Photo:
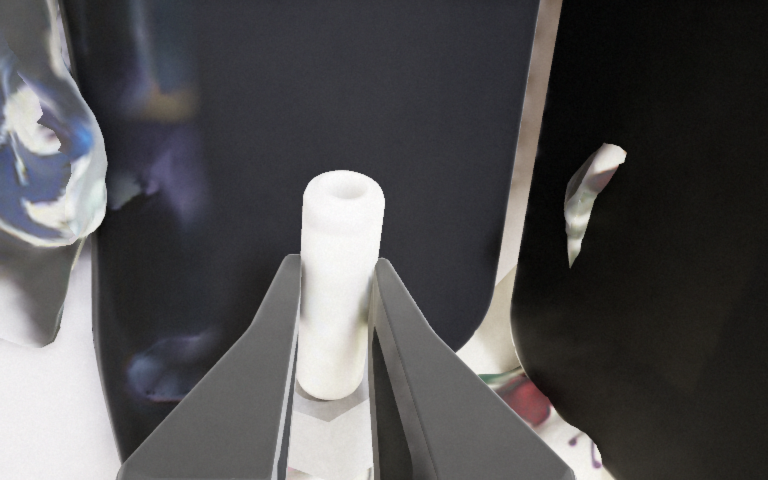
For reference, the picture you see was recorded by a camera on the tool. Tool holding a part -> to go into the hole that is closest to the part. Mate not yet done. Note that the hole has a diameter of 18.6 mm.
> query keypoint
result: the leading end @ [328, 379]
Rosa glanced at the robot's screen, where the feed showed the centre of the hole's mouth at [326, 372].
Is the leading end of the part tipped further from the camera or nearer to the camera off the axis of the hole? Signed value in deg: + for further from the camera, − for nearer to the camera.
2

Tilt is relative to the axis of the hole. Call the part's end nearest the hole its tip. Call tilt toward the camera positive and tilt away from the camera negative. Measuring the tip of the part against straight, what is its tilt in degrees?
-2°

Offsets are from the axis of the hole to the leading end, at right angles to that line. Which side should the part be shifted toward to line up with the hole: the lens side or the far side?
the far side

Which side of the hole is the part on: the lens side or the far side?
the lens side

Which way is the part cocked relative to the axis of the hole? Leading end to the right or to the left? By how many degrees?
10° left

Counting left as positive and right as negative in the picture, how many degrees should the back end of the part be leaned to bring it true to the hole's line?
10°

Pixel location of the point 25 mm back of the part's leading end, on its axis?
[335, 305]

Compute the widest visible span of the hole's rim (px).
75

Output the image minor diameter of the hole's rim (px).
56

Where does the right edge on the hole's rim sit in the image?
[363, 364]

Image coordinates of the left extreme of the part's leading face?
[298, 381]

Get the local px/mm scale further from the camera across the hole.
3.0

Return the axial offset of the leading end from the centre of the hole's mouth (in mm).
2.5

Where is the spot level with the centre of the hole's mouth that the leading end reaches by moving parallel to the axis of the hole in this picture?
[330, 386]
